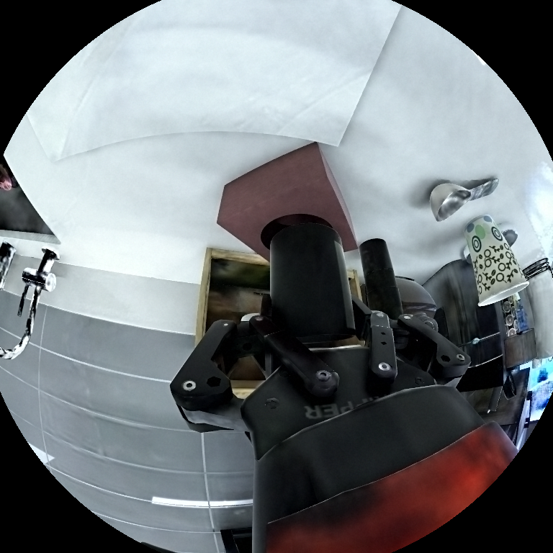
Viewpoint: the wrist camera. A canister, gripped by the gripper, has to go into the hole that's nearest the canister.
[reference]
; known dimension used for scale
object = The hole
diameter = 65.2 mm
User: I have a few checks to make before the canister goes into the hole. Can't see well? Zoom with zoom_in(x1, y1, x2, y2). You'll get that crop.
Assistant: zoom_in(180, 120, 380, 320)
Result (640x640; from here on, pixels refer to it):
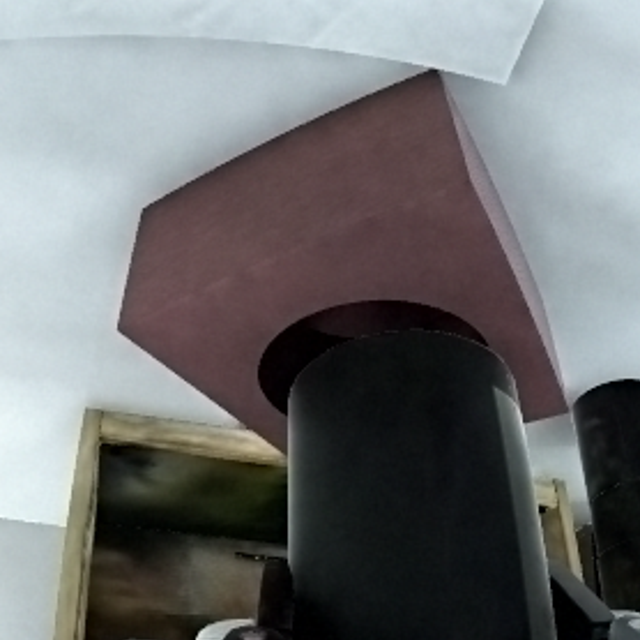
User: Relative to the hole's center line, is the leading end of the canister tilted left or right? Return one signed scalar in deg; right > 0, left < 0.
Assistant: 0
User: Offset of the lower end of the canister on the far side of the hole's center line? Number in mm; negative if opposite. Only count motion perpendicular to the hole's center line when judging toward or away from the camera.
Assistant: 3
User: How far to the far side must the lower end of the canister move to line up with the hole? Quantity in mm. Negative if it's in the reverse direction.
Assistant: -3
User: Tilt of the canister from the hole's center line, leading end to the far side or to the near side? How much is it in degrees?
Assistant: 1° to the near side
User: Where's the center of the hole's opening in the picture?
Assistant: (376, 377)
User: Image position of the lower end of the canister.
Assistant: (401, 394)
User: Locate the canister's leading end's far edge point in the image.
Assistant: (404, 446)
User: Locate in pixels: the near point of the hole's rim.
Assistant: (367, 300)
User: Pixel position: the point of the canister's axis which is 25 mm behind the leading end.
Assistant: (409, 476)
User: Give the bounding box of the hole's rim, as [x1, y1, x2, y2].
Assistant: [257, 300, 492, 435]
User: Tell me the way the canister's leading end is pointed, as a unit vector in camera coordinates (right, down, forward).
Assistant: [-0.02, -0.92, 0.39]
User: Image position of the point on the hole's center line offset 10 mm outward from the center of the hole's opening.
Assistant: (378, 408)
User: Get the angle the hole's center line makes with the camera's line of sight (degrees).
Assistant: 56
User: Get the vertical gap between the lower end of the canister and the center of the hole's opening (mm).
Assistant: 4
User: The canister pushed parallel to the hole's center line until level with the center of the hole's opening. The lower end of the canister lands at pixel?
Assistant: (400, 382)
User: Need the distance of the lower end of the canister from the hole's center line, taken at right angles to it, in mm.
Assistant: 7
